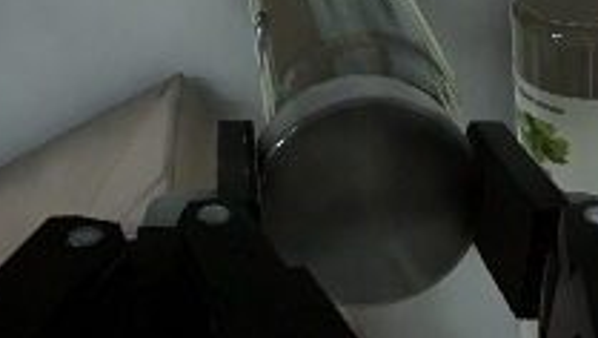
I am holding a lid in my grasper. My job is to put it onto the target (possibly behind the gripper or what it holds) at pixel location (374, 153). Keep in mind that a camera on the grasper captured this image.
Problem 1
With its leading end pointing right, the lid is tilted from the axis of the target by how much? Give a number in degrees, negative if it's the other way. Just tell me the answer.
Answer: -3.1
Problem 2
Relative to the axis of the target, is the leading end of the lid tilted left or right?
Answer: Left
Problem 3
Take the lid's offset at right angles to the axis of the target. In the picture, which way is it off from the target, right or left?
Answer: left
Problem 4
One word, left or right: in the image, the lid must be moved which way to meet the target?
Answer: right
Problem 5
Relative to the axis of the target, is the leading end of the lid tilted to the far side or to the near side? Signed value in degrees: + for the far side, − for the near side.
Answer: 13.1
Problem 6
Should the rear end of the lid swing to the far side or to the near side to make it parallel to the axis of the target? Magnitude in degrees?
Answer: 13.1 degrees to the far side
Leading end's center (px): (357, 179)
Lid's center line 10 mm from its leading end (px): (366, 201)
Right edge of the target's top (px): (467, 126)
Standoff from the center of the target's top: 7 mm
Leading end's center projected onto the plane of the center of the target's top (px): (351, 159)
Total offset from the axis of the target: 5 mm
